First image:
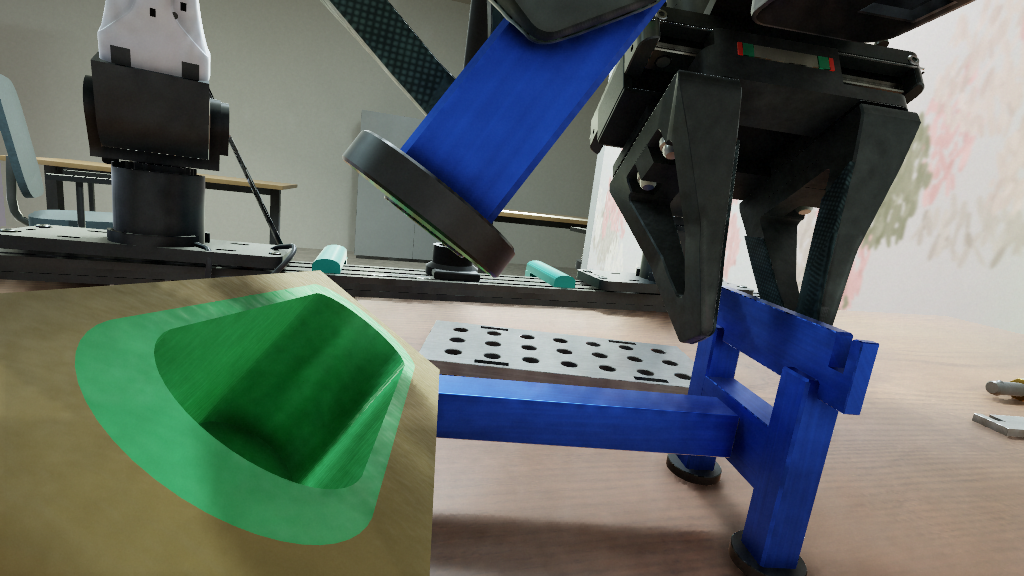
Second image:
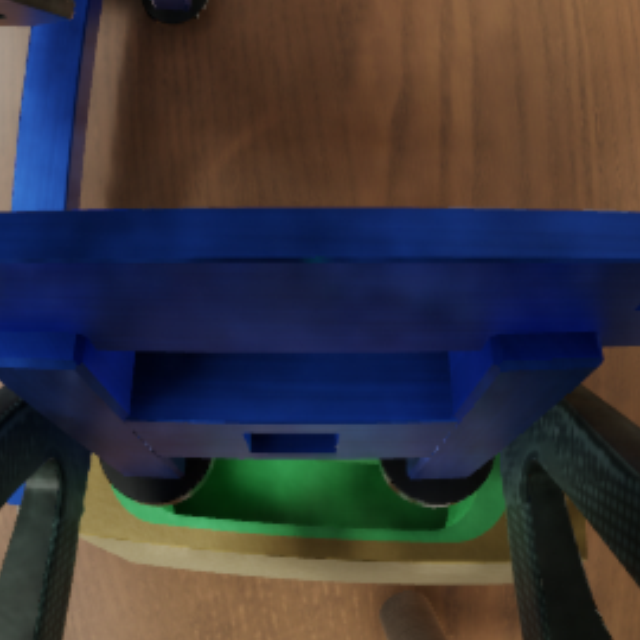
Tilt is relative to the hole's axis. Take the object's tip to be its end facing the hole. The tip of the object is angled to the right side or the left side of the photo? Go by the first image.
It is angled to the right side.
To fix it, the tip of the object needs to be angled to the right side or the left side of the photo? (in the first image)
It needs to be angled to the left side.
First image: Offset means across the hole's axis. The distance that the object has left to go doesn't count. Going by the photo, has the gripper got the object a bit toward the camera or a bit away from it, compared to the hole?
A bit away from the camera, 2.0 mm.
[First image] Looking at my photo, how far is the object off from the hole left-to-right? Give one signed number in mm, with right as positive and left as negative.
-2.9 mm
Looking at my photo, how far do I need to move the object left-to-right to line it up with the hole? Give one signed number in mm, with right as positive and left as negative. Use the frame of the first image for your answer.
+2.9 mm
